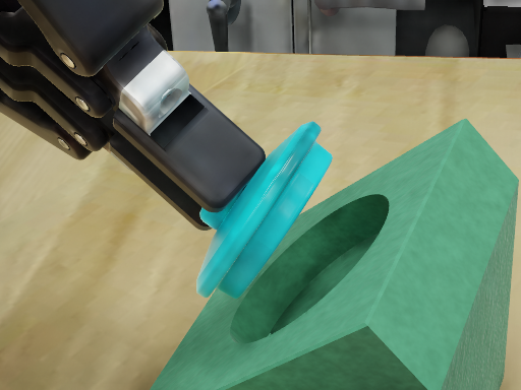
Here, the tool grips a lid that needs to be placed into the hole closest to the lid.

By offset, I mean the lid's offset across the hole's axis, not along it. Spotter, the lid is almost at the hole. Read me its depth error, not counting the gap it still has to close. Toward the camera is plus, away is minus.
+7 mm
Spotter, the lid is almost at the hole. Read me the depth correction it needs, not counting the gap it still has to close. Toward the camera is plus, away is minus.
-7 mm
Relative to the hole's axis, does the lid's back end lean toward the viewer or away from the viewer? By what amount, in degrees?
Away, 11°
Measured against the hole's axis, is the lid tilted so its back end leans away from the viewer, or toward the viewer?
Away
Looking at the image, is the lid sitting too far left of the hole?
No
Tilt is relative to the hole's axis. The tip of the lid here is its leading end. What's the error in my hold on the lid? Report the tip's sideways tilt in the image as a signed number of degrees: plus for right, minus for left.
13°
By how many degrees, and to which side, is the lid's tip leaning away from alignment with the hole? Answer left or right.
13 degrees, right
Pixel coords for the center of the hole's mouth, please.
[307, 266]
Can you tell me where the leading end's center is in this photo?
[285, 227]
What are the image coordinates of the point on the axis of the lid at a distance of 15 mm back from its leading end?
[239, 197]
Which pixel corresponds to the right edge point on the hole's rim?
[384, 194]
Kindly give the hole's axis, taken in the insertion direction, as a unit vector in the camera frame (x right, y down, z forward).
[0.67, 0.72, 0.21]
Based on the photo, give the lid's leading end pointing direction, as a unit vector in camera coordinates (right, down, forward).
[0.83, 0.56, 0.01]
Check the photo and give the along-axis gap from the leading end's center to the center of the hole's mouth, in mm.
15 mm
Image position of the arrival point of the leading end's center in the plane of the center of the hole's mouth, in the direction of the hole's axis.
[320, 265]
